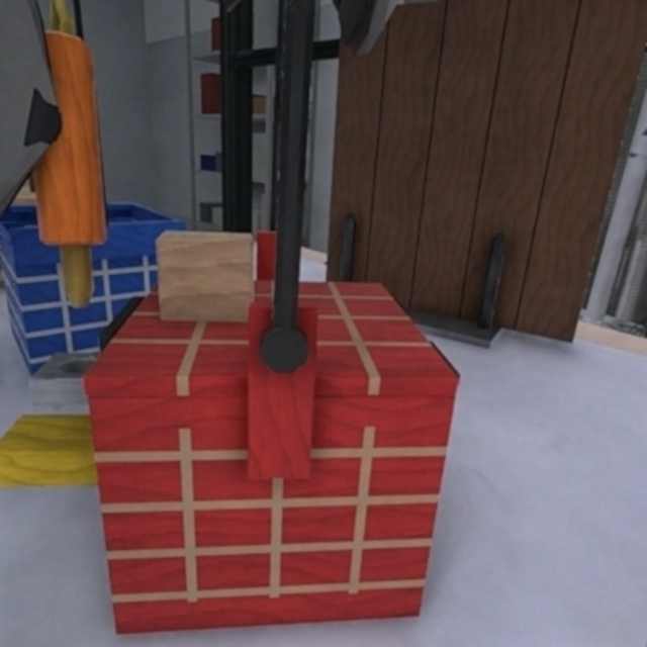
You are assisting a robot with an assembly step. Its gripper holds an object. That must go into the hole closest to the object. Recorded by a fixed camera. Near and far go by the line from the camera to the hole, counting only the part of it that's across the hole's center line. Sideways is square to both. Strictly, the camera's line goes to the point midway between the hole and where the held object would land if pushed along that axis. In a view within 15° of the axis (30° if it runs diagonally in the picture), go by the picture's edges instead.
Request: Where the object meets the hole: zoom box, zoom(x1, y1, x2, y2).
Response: zoom(0, 140, 300, 440)
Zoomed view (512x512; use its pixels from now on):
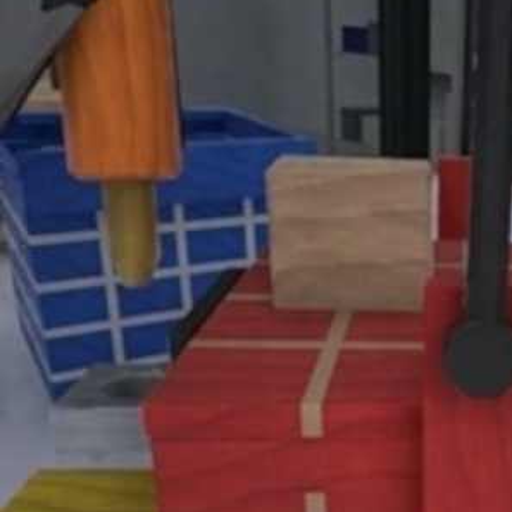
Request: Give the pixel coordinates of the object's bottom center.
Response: (137, 285)
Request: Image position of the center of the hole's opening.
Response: (136, 384)
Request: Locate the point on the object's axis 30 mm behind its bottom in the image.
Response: (117, 65)
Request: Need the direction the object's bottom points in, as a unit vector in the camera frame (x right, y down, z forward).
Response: [0.00, 0.98, 0.19]
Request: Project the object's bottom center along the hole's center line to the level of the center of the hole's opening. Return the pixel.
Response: (149, 384)
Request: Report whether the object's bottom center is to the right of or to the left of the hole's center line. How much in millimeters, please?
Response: right, 1.7 mm
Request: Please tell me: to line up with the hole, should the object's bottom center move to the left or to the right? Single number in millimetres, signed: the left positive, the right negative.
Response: 1.7
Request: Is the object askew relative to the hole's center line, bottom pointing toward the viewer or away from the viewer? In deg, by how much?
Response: toward, 9 deg
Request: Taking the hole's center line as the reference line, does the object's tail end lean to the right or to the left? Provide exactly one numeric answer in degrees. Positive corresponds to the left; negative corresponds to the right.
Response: -1
